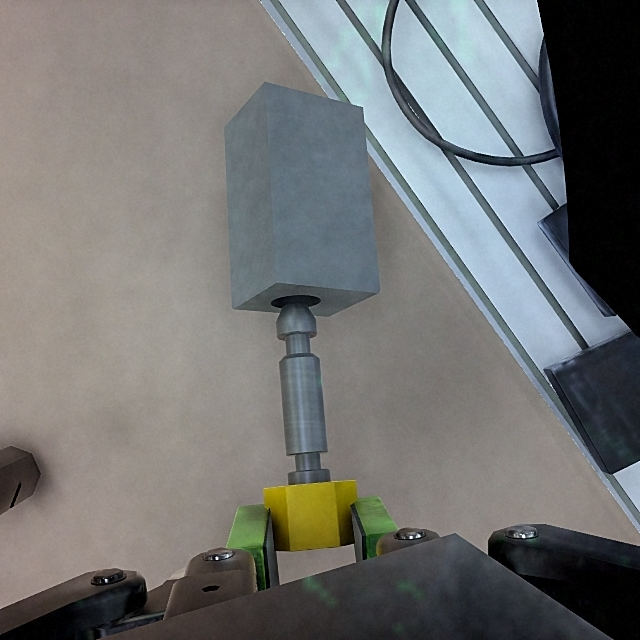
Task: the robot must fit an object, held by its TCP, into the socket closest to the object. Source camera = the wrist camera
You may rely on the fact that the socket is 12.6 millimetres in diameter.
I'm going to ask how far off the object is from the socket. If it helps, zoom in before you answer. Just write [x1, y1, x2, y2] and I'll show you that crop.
[220, 210, 450, 440]
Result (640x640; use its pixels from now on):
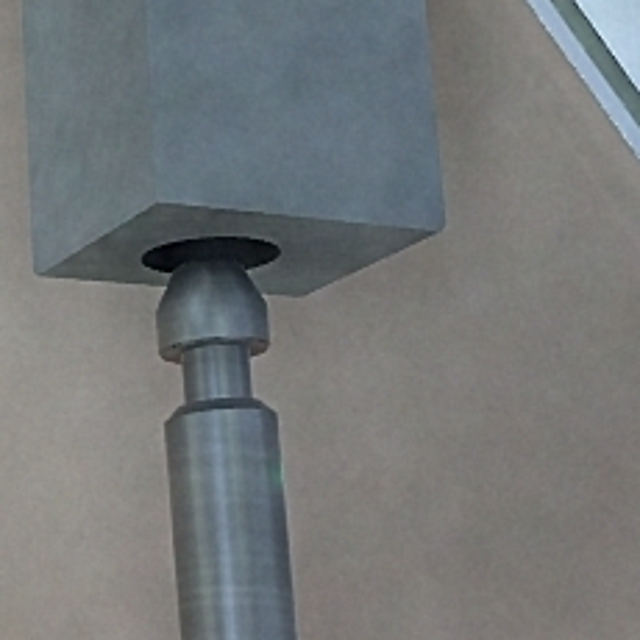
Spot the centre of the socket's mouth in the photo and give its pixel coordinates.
[210, 256]
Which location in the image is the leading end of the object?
[207, 266]
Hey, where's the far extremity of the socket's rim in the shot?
[212, 274]
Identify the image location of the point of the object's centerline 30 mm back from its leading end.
[236, 606]
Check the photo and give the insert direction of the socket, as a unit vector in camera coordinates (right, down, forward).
[-0.07, -0.97, 0.24]
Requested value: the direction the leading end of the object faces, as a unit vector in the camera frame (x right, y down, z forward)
[-0.09, -0.97, 0.23]
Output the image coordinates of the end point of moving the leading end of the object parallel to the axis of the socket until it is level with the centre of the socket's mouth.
[206, 249]
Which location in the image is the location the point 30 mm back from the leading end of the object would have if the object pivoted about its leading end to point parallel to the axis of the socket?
[229, 606]
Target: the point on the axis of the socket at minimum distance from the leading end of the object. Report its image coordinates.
[212, 273]
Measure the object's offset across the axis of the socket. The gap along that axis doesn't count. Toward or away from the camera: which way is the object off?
Toward the camera
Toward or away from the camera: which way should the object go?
Away from the camera
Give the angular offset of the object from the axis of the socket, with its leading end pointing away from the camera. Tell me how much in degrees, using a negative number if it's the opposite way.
-0.7
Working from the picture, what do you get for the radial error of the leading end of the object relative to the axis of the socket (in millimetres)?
2.5 mm
